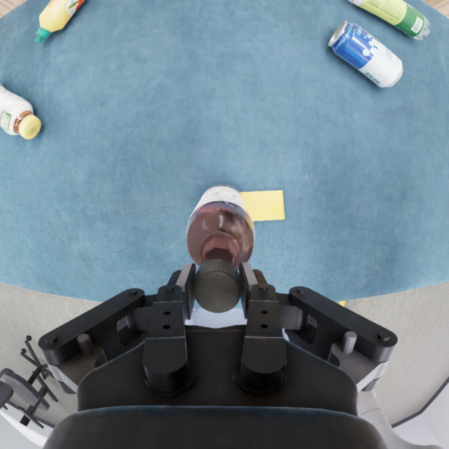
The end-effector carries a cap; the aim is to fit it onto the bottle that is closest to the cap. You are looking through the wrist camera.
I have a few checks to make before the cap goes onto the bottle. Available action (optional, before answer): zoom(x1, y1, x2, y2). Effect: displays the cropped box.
zoom(150, 210, 260, 320)
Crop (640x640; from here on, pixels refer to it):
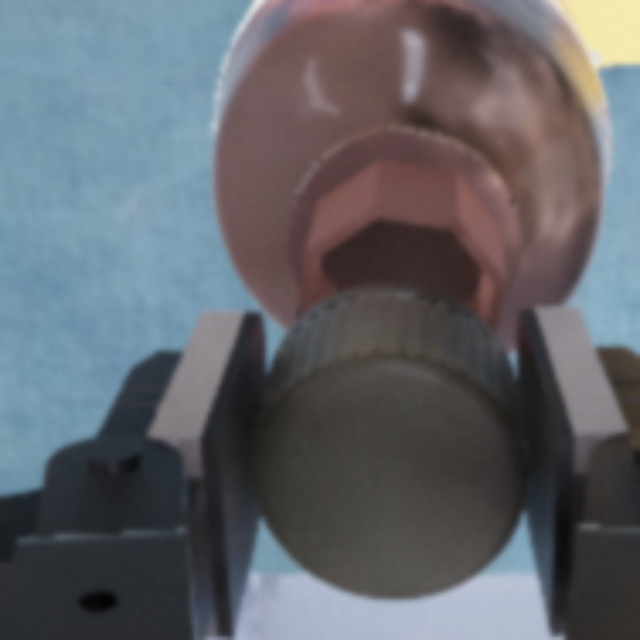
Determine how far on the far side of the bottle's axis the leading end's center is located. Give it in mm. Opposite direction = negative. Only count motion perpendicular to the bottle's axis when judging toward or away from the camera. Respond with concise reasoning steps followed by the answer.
Leading end at (392, 405), bottle at (400, 305)
Gap along the axis ≈ 4.8 mm
Pushed straight on, it lands at (393, 385)
Its miss has a component of 80.7 px further from the camera
Scale that way ≈ 7.51 px/mm
Offset = 80.7 / 7.51 = 10.7 mm
=> 10.7
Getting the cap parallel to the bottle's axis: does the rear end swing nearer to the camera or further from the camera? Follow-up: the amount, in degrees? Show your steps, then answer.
Leading end at (392, 405)
10 mm back along its center line: (391, 445)
If it were straight, that would be at (390, 450)
The difference has a component of 4.9 px nearer to the camera
At about 7.7 px/mm, that's 4.9 / 7.7 = 0.6 mm
Its rear end leans asin(0.6 / 10) = 3° that way, so its leading end points further from the camera
=> 3 degrees further
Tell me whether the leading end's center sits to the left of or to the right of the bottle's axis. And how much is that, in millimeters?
0.3 mm left
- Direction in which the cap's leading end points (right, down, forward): [-0.02, -0.21, 0.98]
